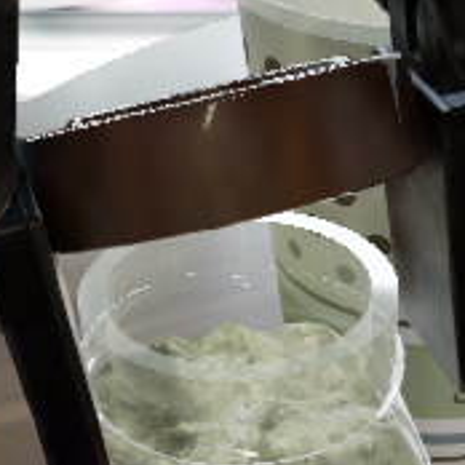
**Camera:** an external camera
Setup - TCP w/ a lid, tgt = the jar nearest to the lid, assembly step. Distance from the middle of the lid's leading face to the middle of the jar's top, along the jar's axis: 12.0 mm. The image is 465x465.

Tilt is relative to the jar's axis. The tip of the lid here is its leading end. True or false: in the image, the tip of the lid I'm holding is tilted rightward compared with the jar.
True
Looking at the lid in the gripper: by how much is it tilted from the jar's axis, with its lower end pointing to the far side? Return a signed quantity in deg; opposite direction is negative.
-22
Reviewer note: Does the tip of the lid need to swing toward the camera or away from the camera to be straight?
The tip needs to swing 22° away from the camera.
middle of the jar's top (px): (237, 285)
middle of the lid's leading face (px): (233, 201)
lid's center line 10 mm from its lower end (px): (212, 115)
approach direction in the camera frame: [0.04, 0.87, 0.49]
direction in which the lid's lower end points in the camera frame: [0.23, 0.97, 0.12]
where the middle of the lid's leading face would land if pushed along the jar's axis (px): (236, 290)
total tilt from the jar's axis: 25 degrees
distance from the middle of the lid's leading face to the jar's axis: 1 mm
